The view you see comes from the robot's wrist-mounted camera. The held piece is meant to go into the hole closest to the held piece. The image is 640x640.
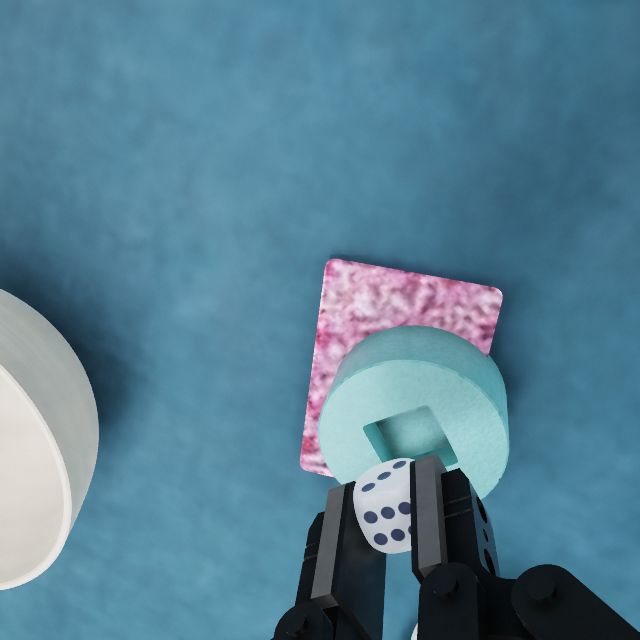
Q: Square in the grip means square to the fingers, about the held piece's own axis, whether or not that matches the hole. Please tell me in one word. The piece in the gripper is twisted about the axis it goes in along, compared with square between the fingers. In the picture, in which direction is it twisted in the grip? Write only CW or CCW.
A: CW

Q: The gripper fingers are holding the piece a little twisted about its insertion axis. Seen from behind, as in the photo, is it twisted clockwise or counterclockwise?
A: Clockwise

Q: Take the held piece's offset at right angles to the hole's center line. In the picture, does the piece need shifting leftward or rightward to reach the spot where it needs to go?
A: It needs shifting rightward.

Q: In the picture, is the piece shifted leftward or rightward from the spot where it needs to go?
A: It's shifted leftward.

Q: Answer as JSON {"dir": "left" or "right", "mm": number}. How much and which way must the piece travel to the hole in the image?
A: {"dir": "right", "mm": 0.9}

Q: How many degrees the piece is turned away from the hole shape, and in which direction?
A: 3° clockwise

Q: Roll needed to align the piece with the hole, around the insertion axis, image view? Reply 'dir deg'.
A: ccw 3

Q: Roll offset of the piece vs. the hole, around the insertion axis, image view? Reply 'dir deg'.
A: cw 3

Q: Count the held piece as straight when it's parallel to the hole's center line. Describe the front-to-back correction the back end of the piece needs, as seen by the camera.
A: Leaning away from the camera

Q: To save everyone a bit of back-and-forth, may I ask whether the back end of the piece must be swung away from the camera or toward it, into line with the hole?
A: Away
